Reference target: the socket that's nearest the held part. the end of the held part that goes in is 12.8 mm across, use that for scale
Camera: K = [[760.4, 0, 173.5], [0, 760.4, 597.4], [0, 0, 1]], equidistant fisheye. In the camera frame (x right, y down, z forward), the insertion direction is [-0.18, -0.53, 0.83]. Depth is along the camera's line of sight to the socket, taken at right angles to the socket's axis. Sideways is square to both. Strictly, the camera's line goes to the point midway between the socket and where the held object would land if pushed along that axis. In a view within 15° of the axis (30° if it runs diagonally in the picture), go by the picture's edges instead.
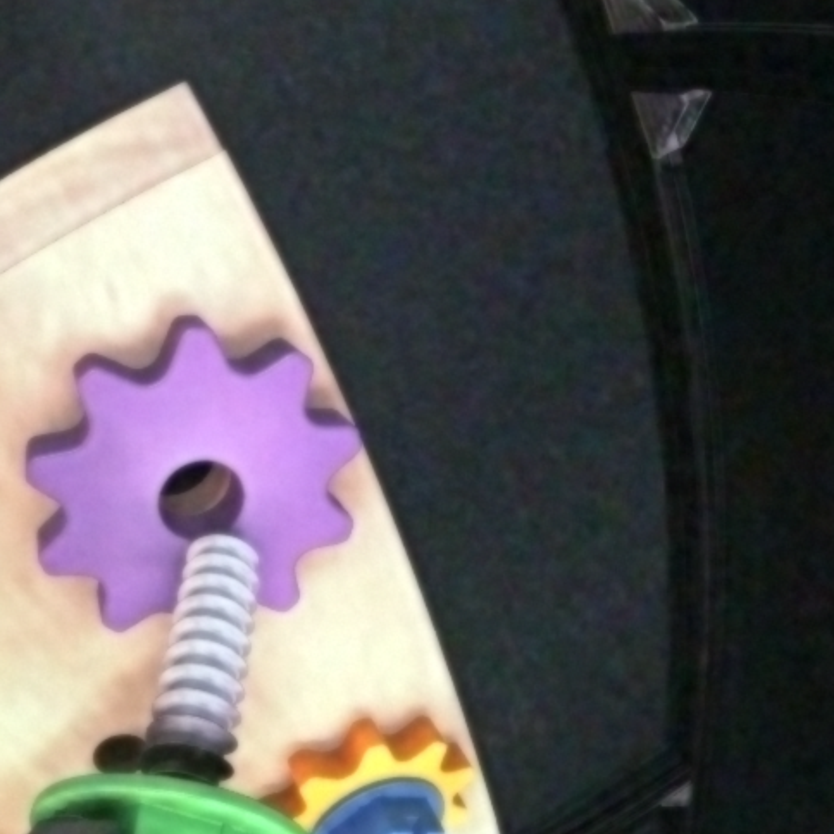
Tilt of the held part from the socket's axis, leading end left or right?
right

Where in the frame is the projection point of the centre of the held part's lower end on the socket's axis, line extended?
(207, 512)

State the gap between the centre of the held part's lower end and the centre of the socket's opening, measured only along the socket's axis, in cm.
0.4 cm

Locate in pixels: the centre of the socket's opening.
(202, 501)

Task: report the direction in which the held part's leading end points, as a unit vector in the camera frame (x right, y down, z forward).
[0.17, -0.74, 0.65]

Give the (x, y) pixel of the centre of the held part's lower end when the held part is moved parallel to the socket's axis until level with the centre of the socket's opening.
(217, 545)

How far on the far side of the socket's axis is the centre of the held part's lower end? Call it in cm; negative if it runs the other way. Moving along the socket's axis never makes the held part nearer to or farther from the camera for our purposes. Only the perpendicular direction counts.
0.8

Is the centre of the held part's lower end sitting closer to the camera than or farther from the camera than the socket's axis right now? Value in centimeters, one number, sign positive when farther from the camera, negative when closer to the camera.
0.8

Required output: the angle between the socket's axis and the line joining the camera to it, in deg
28.3°

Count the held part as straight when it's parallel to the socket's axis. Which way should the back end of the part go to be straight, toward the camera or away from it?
Toward the camera, by 7.0°.

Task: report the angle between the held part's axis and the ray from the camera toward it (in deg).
45.8°

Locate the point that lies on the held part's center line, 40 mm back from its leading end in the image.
(179, 790)

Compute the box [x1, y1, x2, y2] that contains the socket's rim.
[159, 461, 243, 539]

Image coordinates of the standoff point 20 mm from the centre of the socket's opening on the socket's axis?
(234, 567)

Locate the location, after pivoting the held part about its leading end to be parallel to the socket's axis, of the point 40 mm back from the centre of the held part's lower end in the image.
(304, 732)

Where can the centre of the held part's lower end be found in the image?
(222, 557)

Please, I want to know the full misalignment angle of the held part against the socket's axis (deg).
25.6°
